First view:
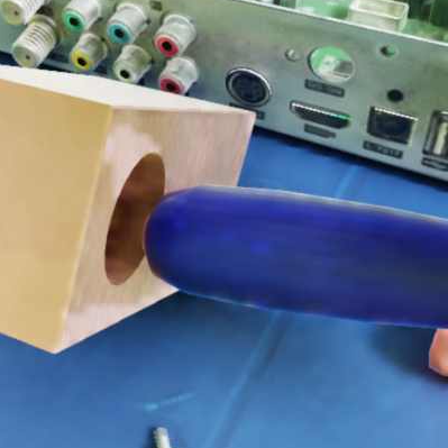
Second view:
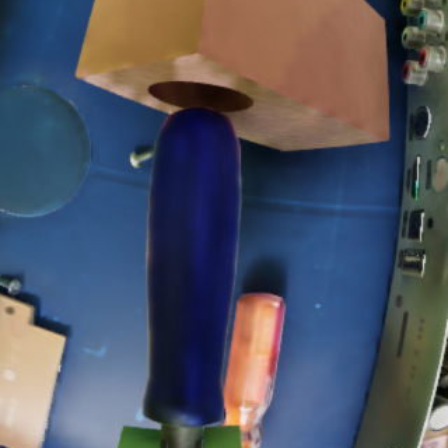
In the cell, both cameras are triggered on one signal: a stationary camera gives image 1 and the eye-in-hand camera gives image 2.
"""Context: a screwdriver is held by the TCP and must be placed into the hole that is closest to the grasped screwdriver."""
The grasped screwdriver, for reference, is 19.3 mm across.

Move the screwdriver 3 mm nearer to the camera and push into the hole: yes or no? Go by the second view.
No. Swing the screwdriver's tail end 4° to the left and 8° further from the camera, pivoting on its leading end. Then make that move, and push it straight in.
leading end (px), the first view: (150, 232)
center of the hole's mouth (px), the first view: (136, 219)
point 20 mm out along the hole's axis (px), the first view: (247, 253)
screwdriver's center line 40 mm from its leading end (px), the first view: (396, 267)
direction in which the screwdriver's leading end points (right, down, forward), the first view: [-0.85, -0.16, 0.51]
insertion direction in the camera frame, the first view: [-0.85, -0.30, 0.43]
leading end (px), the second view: (199, 111)
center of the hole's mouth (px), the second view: (200, 98)
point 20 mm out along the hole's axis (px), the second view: (188, 185)
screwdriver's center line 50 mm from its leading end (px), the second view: (187, 332)
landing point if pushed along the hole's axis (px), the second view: (200, 101)
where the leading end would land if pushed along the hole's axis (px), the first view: (138, 229)

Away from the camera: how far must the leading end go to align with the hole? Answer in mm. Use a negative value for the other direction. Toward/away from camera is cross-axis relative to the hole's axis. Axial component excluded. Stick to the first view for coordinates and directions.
-2

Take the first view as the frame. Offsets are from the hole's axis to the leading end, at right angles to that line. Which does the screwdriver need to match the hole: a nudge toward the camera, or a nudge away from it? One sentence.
It needs a nudge toward the camera.

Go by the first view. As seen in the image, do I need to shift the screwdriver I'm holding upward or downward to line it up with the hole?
upward

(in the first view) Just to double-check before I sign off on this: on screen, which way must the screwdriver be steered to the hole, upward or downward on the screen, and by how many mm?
Upward, 1 mm
